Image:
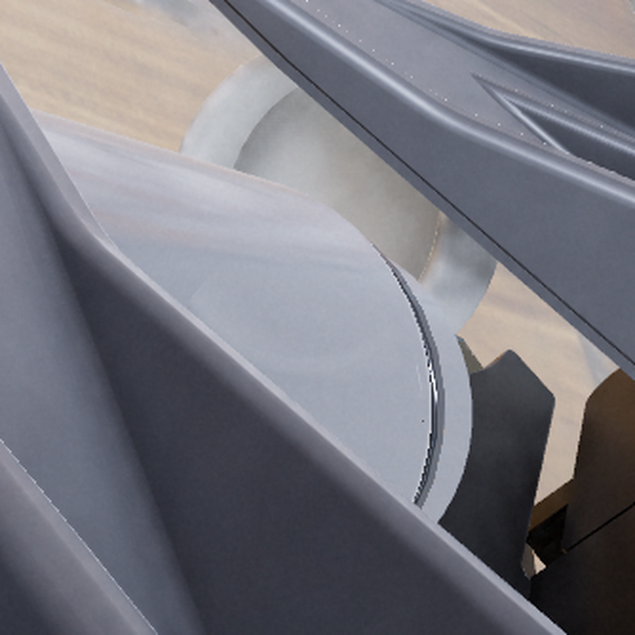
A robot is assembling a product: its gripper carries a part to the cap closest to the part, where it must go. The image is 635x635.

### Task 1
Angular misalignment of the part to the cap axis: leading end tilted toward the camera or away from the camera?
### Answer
away
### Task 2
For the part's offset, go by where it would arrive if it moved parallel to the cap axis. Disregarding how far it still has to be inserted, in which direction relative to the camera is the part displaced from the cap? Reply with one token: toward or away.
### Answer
toward
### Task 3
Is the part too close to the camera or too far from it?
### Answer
Too close
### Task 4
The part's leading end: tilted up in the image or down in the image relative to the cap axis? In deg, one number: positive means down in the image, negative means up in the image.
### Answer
1
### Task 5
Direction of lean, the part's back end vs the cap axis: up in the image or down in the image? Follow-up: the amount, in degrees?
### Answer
up, 1°
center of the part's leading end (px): [304, 405]
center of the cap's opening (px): [297, 203]
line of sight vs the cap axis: 34°
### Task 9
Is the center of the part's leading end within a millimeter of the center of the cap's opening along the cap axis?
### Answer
no
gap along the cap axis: 0.0200 m
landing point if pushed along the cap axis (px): [421, 415]
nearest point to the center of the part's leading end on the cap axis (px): [181, 176]
